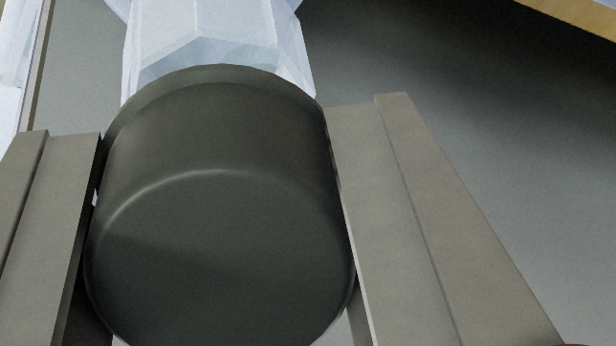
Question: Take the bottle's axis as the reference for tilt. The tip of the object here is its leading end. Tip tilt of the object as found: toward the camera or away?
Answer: As found, the tip is tilted 12° away from the camera.
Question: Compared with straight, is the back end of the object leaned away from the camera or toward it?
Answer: Toward the camera
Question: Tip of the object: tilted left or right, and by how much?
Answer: Right by 3°
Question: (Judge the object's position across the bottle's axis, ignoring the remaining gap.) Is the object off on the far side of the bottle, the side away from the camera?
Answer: Yes
